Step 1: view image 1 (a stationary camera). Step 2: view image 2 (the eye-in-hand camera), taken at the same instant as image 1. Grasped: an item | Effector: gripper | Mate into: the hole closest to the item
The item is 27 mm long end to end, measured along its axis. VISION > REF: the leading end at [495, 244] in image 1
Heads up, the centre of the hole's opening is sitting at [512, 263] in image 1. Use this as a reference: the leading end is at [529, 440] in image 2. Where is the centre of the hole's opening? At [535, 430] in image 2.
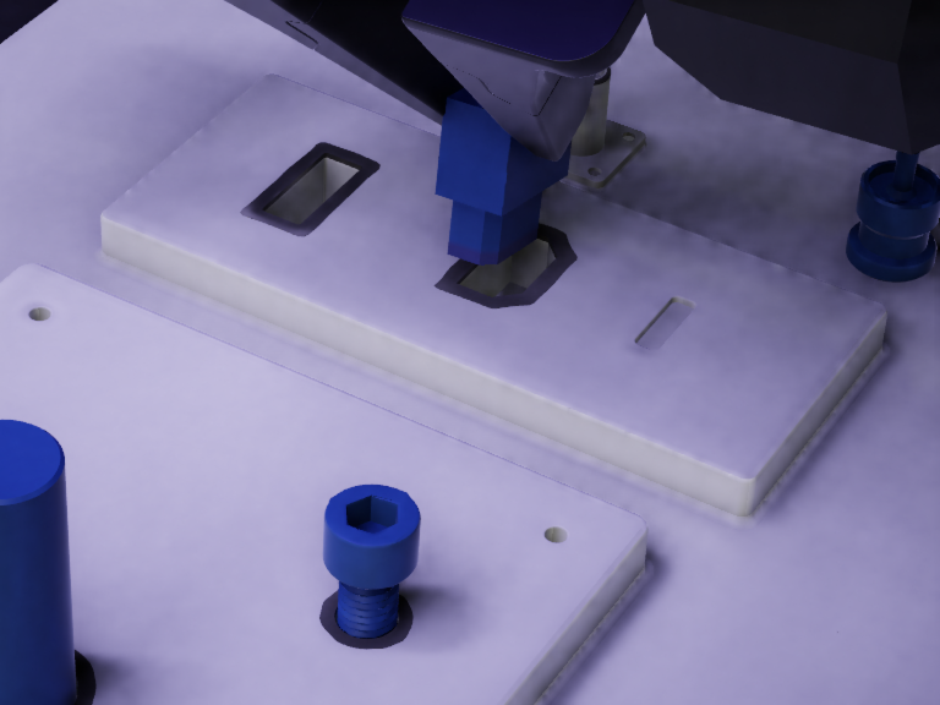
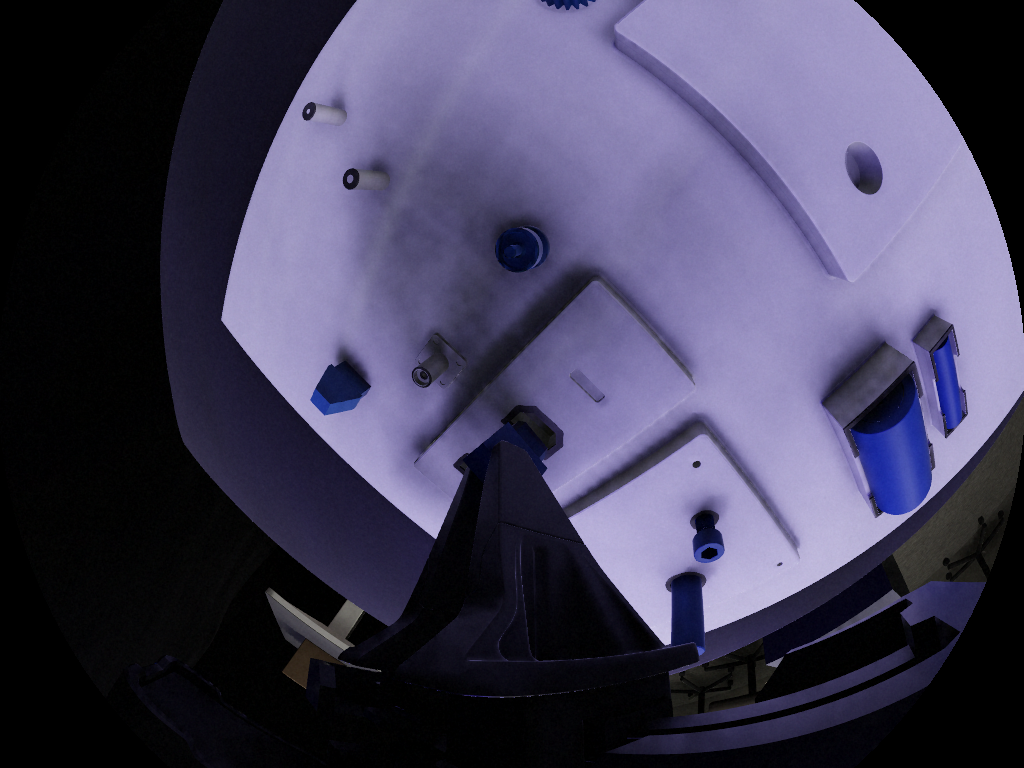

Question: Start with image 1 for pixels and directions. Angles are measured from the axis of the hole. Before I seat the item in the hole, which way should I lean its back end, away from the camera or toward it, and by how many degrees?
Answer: Toward the camera, by 12.3 degrees.
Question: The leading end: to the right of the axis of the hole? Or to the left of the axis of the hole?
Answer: Left
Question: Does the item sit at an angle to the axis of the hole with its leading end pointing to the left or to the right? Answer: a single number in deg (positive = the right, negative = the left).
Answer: -2.0
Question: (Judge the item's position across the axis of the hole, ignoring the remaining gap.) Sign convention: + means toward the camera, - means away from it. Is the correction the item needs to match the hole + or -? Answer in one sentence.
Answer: The correction is +.
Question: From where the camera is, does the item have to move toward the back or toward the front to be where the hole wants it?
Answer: front
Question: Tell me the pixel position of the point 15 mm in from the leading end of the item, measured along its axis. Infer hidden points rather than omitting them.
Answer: [504, 157]
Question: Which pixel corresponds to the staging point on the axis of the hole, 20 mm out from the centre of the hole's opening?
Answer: [520, 160]
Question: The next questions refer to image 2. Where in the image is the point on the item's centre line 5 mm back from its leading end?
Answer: [523, 446]
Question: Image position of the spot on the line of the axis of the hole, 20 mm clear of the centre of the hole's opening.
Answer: [521, 462]
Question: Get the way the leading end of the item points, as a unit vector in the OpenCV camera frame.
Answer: [0.47, -0.31, 0.83]
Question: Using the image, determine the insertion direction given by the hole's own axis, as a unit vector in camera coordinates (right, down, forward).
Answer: [0.28, -0.42, 0.86]
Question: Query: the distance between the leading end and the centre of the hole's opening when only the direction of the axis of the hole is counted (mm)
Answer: 2.9 mm
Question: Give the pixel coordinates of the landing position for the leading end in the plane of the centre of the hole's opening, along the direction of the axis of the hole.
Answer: [531, 435]
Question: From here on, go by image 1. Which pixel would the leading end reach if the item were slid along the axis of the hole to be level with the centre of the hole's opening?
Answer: [494, 259]
